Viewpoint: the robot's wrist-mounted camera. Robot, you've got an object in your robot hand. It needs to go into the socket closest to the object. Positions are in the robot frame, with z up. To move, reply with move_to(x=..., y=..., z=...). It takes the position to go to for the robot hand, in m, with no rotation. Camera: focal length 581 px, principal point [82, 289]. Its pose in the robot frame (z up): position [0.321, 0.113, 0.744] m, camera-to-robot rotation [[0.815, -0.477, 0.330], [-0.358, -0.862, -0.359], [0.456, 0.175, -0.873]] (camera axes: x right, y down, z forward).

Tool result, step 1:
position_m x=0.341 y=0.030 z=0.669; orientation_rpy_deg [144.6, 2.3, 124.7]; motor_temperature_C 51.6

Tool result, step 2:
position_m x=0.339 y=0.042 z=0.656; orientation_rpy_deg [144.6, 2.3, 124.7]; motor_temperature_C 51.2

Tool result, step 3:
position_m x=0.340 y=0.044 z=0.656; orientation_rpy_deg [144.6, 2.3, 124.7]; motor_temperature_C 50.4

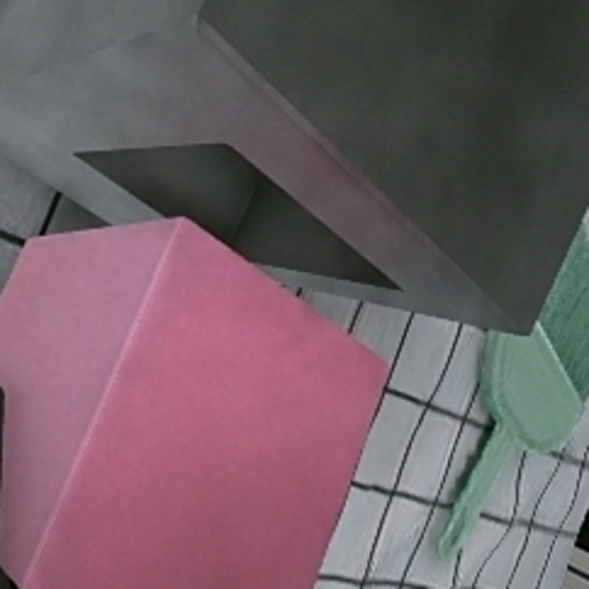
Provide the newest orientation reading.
[144.6, 2.3, 124.7]

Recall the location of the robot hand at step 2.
x=0.339 y=0.042 z=0.656

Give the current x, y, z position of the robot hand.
x=0.340 y=0.044 z=0.656
